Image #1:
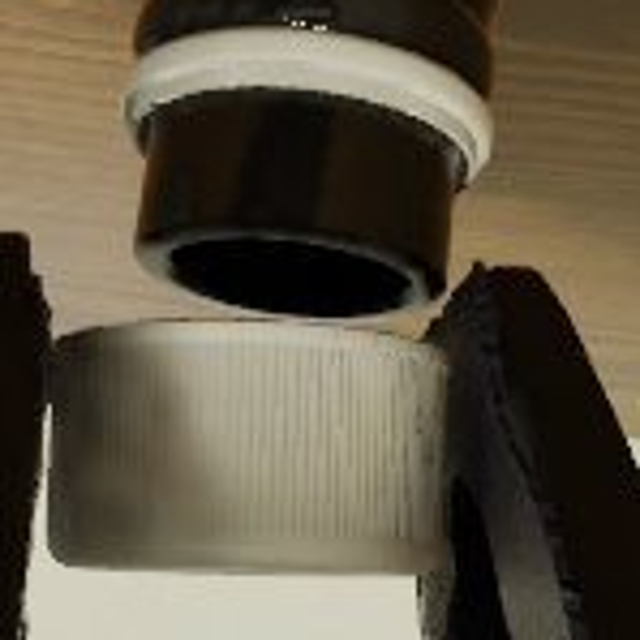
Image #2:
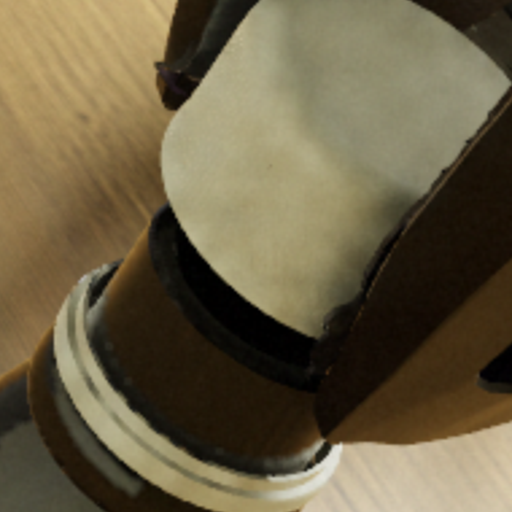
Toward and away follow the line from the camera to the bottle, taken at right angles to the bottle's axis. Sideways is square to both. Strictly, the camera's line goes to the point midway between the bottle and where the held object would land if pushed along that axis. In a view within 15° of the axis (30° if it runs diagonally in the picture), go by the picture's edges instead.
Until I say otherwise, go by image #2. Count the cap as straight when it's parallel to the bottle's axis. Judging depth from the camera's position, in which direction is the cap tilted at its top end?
Toward the camera's position

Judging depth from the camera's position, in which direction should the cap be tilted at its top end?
Away from the camera's position

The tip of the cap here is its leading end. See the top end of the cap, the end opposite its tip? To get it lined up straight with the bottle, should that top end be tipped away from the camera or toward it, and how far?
Away from the camera, 7.1 degrees.

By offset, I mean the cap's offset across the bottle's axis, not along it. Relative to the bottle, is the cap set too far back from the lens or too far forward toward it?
Too far back from the lens, 2.7 mm.

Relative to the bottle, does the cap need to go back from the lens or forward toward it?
Forward toward the lens, 2.7 mm.
